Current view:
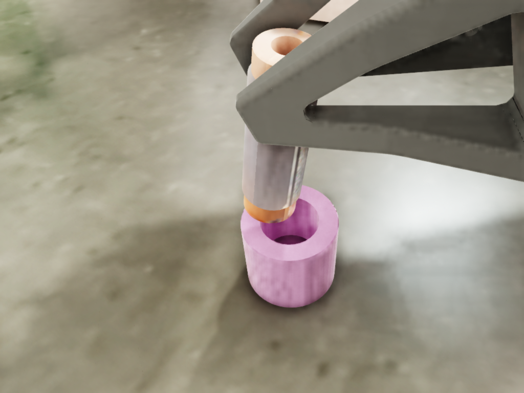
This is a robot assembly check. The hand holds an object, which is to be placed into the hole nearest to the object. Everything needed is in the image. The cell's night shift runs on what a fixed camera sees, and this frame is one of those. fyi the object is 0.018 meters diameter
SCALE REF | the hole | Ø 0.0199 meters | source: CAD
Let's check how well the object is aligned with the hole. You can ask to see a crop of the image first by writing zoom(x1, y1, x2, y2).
zoom(160, 140, 340, 320)
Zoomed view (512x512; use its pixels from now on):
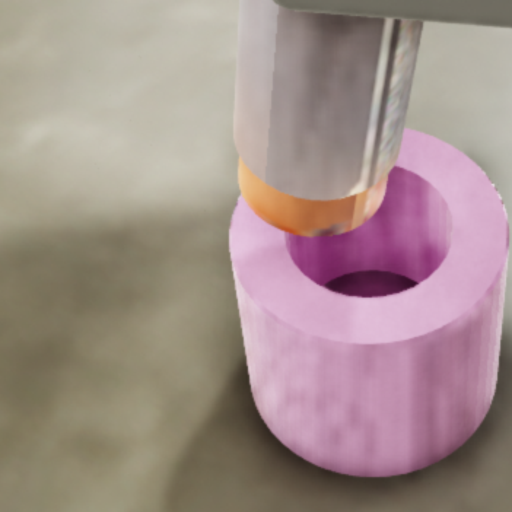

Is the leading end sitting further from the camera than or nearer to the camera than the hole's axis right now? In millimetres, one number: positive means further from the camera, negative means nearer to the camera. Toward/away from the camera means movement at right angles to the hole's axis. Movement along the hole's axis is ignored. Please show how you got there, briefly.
Leading end at [312, 180], hole at [368, 227]
Gap along the axis ≈ 11.2 mm
Pushed straight in, it lands at [316, 241]
Its miss has a component of 11.1 px nearer to the camera
Scale that way ≈ 6.81 px/mm
Offset = 11.1 / 6.81 = 1.6 mm
Answer: -1.6

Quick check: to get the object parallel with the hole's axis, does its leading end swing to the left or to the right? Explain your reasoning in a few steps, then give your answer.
Leading end at [312, 180]
20 mm back along its center line: [326, 55]
If it were straight, that would be at [302, 55]
The difference has a component of 24.2 px to the right
At about 9.94 px/mm, that's 24.2 / 9.94 = 2.4 mm
Its rear end leans asin(2.4 / 20) = 7° that way, so its leading end points to the left
Answer: right

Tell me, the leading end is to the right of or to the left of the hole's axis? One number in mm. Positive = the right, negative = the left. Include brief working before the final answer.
Leading end at [312, 180], hole at [368, 227]
Gap along the axis ≈ 11.2 mm
Pushed straight in, it lands at [316, 241]
Its miss has a component of 52.3 px to the left
Scale that way ≈ 8.53 px/mm
Offset = 52.3 / 8.53 = 6.1 mm
Answer: -6.1

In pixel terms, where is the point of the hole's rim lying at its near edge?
[373, 297]

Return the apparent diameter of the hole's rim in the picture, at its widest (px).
169

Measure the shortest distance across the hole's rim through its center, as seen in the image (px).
134

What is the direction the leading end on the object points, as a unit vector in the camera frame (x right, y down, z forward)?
[-0.06, 0.64, 0.76]

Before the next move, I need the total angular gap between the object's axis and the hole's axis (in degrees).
7
